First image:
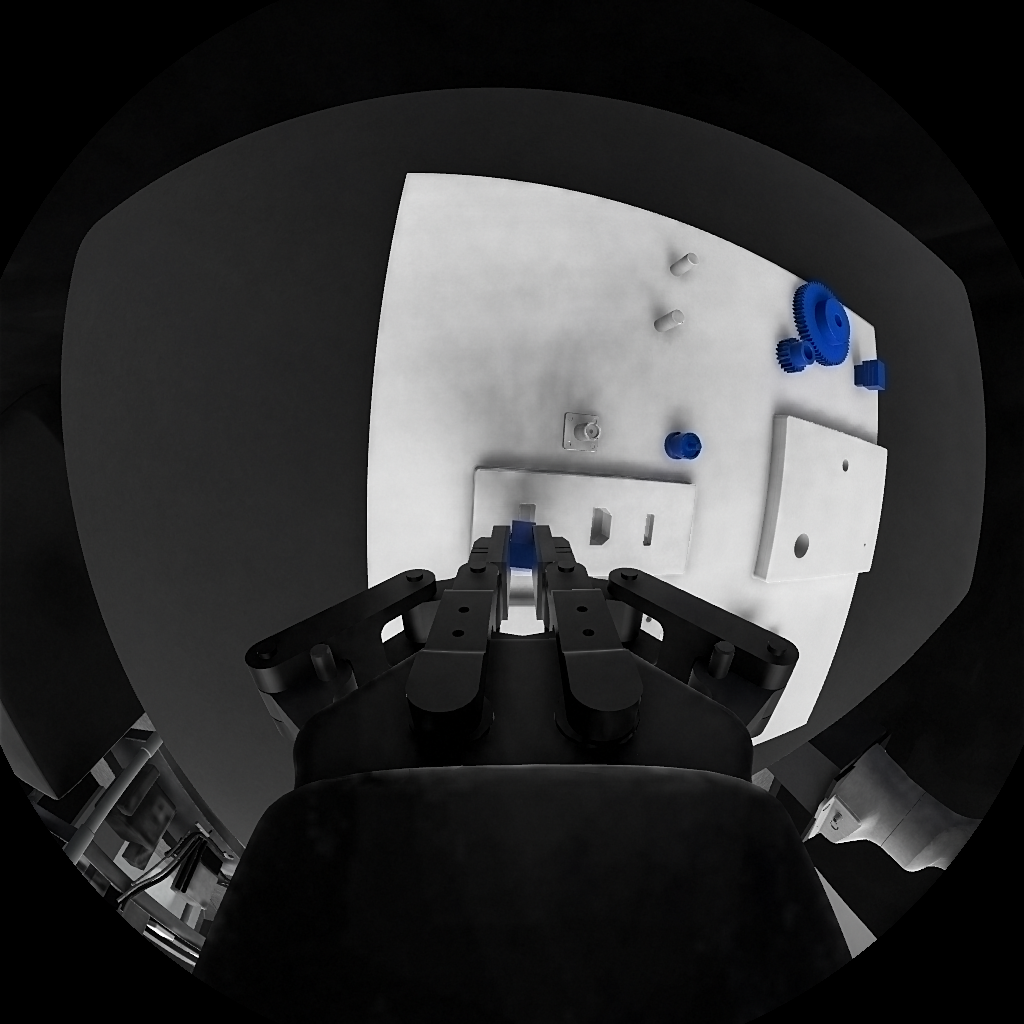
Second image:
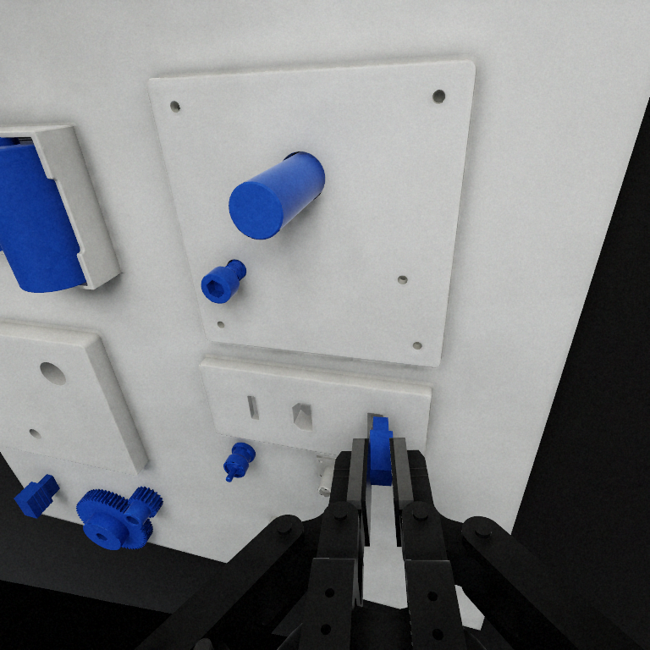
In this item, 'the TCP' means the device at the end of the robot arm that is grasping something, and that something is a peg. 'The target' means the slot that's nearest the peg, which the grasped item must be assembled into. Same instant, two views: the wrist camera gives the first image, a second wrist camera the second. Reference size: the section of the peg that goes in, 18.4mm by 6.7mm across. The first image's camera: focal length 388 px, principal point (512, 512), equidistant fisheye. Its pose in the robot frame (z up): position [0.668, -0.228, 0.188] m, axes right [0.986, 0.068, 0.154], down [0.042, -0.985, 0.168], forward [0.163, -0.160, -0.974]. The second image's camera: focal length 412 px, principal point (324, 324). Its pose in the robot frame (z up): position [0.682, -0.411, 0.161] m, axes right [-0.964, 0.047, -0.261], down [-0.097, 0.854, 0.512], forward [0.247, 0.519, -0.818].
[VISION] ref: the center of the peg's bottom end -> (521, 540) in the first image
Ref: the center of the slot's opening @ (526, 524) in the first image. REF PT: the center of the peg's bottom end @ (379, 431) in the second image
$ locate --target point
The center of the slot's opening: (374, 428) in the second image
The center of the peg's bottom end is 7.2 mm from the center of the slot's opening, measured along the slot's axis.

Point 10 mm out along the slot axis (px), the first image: (530, 529)
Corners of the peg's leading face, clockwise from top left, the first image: (516, 519), (531, 521), (526, 561), (511, 559)
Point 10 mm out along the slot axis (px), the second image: (371, 443)
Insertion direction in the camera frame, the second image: [0.26, -0.51, 0.82]
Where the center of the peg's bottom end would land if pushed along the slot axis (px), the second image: (381, 420)
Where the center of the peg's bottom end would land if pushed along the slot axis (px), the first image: (518, 536)
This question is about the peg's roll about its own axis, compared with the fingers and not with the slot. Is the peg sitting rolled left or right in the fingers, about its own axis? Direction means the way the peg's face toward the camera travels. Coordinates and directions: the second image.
Right
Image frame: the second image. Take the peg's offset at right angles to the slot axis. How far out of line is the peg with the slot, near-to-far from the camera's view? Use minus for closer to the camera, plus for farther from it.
-6 mm
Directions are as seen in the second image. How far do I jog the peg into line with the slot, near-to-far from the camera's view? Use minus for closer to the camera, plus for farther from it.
+6 mm
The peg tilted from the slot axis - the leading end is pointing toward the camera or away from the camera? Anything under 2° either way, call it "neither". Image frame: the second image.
neither
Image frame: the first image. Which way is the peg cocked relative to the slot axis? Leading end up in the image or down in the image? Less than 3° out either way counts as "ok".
ok
